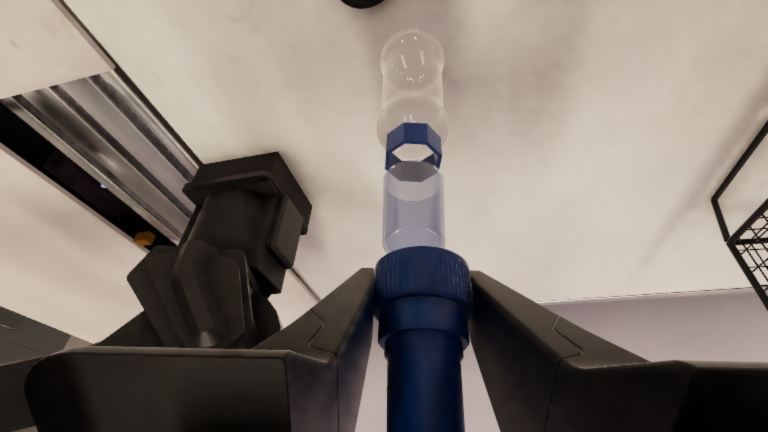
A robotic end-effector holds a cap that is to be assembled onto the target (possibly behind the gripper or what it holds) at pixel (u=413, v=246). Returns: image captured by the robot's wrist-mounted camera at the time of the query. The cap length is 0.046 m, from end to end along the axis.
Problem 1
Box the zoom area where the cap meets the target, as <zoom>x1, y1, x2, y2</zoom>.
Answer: <zoom>230, 132, 530, 432</zoom>
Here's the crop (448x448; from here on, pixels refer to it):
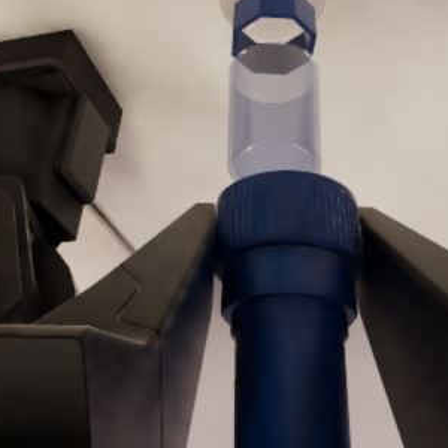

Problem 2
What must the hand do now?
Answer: Shift the cap 2 mm left and 2 mm away from the camera. Then push it straight on.

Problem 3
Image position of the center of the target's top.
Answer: (274, 170)

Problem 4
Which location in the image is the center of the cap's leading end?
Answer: (285, 208)

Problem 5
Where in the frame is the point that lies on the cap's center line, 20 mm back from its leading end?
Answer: (288, 307)

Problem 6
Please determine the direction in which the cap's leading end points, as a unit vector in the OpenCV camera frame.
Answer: [0.04, -0.78, 0.63]

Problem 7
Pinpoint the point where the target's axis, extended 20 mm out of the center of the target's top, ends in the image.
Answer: (274, 257)

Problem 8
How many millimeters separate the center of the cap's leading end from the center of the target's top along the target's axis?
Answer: 11 mm

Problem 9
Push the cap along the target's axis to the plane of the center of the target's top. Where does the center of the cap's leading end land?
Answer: (284, 164)
